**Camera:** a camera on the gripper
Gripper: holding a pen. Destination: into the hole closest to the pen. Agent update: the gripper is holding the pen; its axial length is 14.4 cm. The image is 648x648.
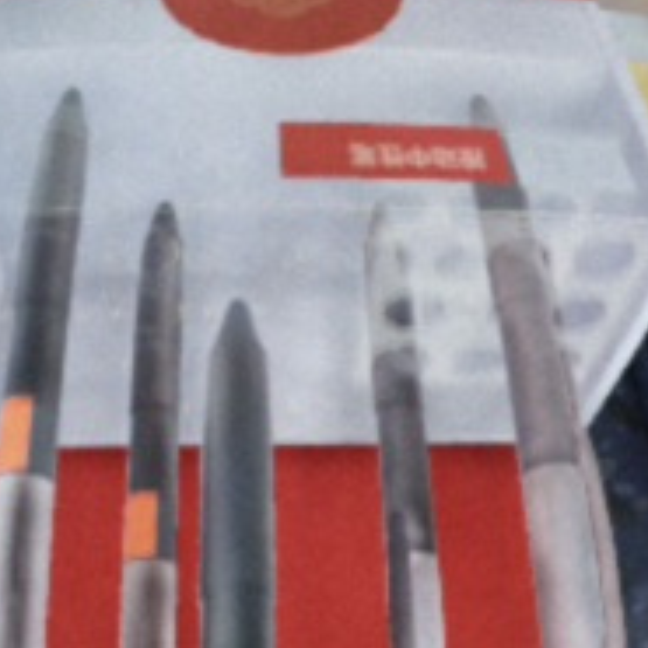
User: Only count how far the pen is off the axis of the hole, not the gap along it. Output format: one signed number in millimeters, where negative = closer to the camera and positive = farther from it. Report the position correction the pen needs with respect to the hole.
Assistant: -2.5
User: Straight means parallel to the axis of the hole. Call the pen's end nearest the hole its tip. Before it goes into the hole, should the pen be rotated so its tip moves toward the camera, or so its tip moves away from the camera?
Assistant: It should be rotated so its tip moves toward the camera.
